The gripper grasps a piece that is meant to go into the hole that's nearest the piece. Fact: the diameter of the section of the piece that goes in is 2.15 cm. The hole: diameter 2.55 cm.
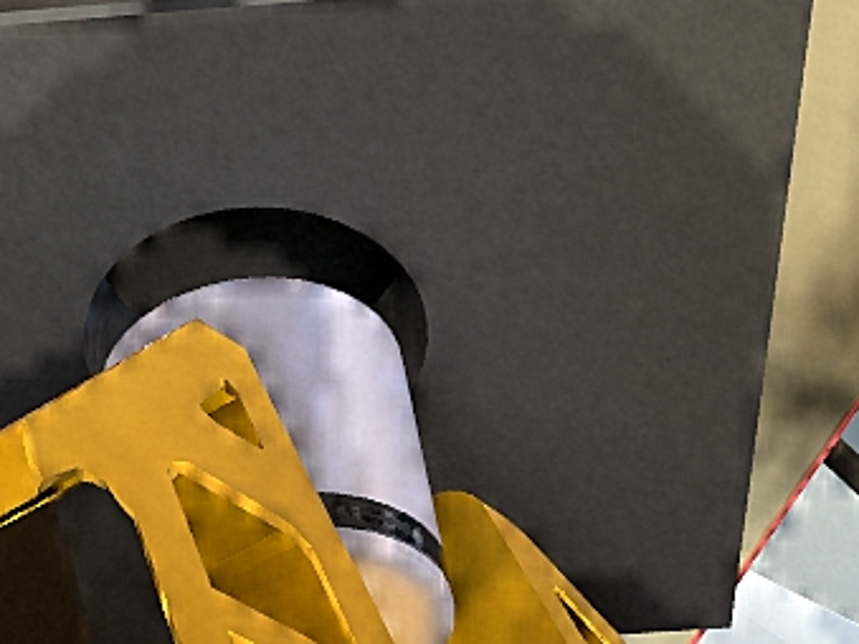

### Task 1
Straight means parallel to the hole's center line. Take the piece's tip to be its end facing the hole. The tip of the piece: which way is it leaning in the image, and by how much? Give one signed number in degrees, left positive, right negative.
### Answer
4°

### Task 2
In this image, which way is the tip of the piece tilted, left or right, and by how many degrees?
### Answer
Left, 4 degrees

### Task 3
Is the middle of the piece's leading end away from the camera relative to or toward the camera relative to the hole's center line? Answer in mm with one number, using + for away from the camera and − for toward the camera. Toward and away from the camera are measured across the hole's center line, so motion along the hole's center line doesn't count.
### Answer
-1.7

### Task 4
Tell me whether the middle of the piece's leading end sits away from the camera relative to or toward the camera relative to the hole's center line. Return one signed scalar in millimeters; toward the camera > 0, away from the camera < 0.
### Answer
1.7

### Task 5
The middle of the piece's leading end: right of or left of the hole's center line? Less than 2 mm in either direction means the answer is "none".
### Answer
none

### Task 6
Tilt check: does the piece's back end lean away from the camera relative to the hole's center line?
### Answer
yes

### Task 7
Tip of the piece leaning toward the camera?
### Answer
Yes

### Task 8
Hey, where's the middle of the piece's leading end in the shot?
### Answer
(250, 376)

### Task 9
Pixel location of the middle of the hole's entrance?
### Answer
(255, 343)

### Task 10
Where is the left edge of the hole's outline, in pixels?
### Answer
(83, 349)

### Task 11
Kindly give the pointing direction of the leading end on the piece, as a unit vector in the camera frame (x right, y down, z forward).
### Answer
[-0.09, -0.71, 0.70]

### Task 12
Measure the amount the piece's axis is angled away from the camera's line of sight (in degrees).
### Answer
50 degrees

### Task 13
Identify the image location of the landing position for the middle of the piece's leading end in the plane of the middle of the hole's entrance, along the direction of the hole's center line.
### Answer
(248, 326)

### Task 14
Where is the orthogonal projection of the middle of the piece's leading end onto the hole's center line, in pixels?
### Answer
(257, 393)
